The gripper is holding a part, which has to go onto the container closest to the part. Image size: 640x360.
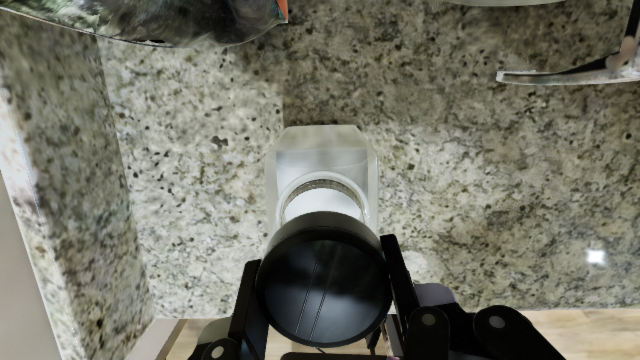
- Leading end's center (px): [324, 266]
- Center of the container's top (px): [322, 228]
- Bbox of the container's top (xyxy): [277, 185, 367, 267]
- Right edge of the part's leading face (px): [385, 266]
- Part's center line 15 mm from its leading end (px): [324, 287]
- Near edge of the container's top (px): [322, 185]
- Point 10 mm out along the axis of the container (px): [322, 236]
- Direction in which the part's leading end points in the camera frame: [0.02, -0.29, 0.96]
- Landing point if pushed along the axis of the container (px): [324, 234]

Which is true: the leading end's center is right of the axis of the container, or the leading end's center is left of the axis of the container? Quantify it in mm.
Right, 0.7 mm

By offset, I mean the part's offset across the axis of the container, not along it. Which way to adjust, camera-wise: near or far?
Near.

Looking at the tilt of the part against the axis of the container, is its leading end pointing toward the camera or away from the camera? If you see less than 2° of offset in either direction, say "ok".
ok
